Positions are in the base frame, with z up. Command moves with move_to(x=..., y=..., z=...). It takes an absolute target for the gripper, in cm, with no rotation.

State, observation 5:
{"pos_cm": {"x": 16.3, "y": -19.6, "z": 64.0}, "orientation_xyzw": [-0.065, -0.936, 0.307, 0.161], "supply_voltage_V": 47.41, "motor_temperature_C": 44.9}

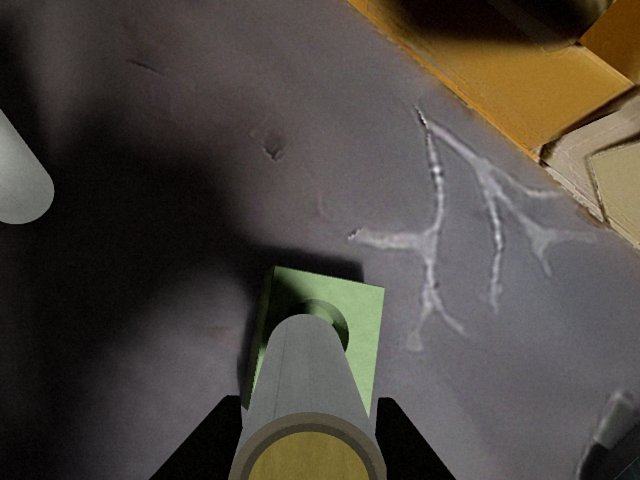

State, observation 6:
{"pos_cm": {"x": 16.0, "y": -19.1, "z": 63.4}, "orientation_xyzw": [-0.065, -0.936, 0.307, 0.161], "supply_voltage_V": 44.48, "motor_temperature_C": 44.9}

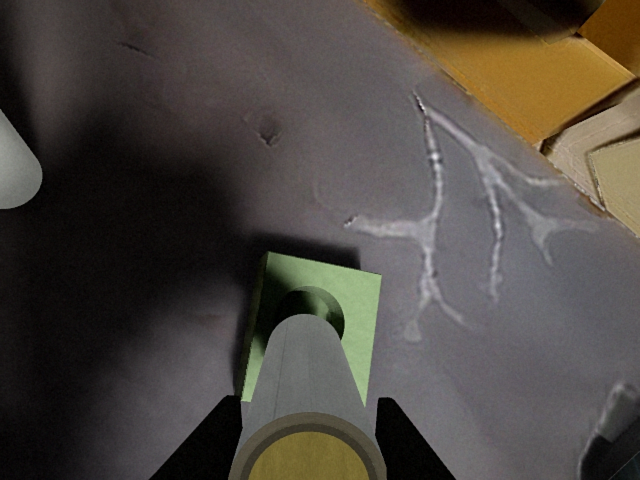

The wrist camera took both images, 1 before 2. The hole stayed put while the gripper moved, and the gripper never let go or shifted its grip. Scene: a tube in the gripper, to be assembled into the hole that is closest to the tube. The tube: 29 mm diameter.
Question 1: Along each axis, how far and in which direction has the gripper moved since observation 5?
{"x": -0.3, "y": 0.5, "z": -0.6}

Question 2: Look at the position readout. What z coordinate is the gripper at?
63.4

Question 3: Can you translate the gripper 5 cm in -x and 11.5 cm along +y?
move_to(x=11.0, y=-7.6, z=63.4)
